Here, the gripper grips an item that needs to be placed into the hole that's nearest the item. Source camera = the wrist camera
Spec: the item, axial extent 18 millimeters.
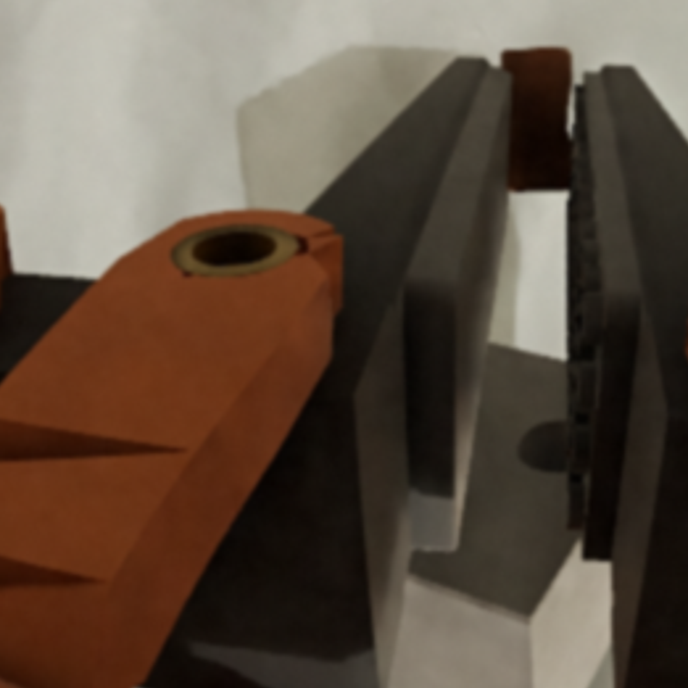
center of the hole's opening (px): (560, 445)
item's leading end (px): (541, 192)
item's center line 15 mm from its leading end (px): (537, 69)
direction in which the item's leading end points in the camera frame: [0.03, 0.98, 0.21]
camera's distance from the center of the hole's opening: 11.8 cm
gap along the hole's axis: 32 mm
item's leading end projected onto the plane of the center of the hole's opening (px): (546, 404)
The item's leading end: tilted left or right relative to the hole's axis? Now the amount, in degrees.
0 degrees
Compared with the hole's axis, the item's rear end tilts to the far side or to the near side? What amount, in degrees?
far side, 15 degrees
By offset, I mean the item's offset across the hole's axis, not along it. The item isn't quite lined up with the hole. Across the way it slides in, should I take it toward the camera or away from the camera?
toward
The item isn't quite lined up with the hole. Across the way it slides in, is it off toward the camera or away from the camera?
away
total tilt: 15 degrees
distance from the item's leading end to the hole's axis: 9 mm
